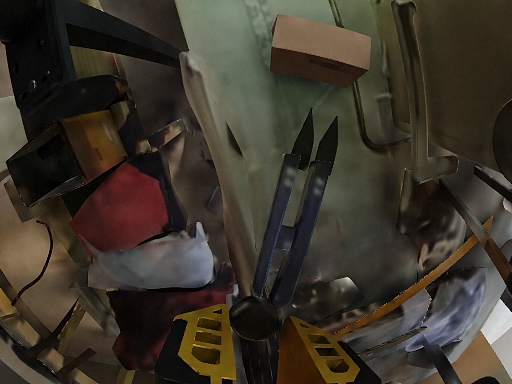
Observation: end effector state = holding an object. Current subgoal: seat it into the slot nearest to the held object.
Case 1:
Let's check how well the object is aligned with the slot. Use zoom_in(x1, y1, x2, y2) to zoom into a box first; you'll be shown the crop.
zoom_in(190, 30, 440, 280)
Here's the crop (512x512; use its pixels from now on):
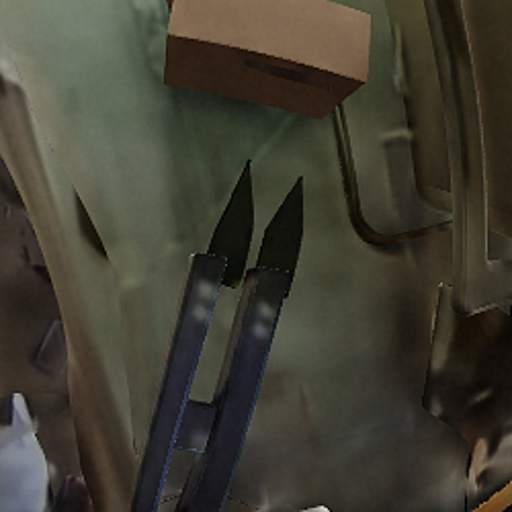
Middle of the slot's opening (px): (289, 74)
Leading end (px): (275, 167)
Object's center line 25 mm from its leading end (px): (254, 258)
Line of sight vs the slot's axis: 65.3°
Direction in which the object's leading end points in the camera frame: [0.26, -0.97, -0.05]
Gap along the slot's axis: 30.4 mm
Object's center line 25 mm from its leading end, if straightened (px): (259, 260)
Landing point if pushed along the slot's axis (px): (289, 63)

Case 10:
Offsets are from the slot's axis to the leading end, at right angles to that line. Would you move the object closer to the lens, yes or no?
No

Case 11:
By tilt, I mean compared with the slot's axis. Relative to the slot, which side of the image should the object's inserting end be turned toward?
Left

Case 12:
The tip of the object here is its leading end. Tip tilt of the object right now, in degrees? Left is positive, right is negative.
-3.4°

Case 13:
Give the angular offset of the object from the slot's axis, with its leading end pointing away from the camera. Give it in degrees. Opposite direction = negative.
+6.0

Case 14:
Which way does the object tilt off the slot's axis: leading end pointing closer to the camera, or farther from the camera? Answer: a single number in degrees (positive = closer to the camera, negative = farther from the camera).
-6.0
